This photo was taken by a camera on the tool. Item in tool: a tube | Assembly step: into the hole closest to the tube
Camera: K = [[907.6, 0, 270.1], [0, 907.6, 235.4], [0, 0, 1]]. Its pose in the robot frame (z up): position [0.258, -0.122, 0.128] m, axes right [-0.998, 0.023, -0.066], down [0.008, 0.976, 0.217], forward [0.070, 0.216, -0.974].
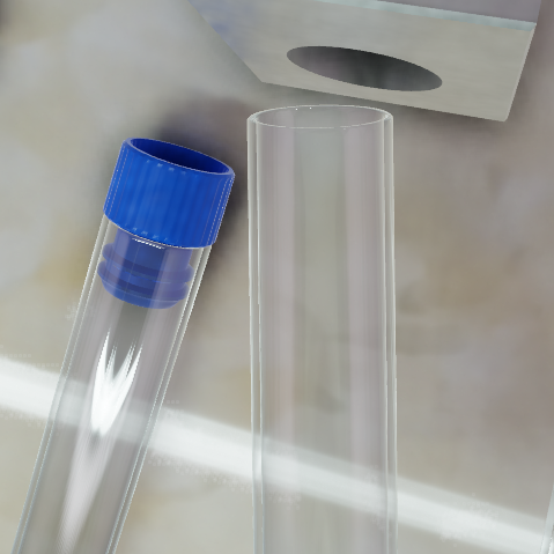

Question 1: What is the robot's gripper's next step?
Tilt the tube's rear end 12 degrees left, pivoting on its leading end. Shift the tube 3.6 mm right and 2.3 mm away from the camera. Then guide it straight in.
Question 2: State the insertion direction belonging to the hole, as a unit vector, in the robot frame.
[-0.21, -0.95, -0.25]
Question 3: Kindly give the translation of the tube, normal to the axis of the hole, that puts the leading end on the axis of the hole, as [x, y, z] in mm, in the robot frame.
[-3.4, 1.3, -2.2]
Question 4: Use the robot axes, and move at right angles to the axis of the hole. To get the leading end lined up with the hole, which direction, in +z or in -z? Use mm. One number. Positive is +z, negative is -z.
-2.2
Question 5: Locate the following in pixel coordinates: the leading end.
(319, 117)
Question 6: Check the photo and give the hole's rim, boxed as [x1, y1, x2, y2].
[286, 46, 442, 91]
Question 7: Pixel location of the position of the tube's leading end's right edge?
(392, 116)
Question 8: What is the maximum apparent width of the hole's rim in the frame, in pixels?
158
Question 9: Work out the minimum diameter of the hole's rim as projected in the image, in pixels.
35
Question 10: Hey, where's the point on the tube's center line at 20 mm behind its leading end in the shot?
(322, 308)
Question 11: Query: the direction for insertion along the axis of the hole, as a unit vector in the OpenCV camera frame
[0.20, -0.98, 0.02]
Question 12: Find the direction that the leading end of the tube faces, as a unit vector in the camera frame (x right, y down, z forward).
[-0.01, -1.00, 0.03]
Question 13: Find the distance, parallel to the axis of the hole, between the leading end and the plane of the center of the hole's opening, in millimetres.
6.3 mm
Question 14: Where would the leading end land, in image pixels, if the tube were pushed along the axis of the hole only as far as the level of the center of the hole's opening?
(331, 58)
